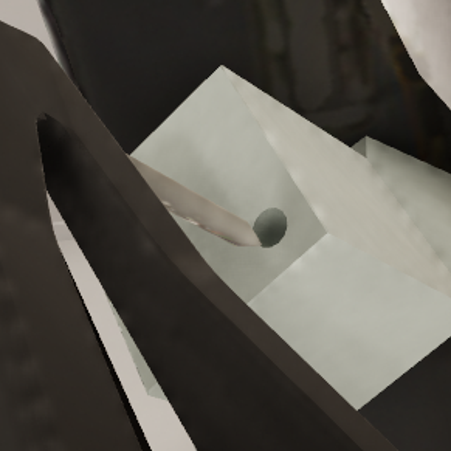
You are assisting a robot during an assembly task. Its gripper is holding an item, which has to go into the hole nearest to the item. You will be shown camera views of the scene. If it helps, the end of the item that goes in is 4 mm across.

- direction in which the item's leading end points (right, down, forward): [0.66, 0.39, 0.64]
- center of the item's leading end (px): [259, 243]
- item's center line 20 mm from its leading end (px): [171, 196]
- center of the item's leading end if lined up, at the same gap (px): [254, 220]

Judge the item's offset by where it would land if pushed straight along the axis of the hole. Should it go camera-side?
No.

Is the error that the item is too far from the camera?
No

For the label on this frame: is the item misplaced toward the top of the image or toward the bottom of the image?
Bottom
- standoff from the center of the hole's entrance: 3.8 mm

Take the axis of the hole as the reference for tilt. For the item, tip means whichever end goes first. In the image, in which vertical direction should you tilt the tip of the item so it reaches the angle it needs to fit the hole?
Up
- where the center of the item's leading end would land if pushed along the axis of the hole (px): [274, 251]
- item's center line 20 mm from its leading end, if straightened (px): [169, 201]
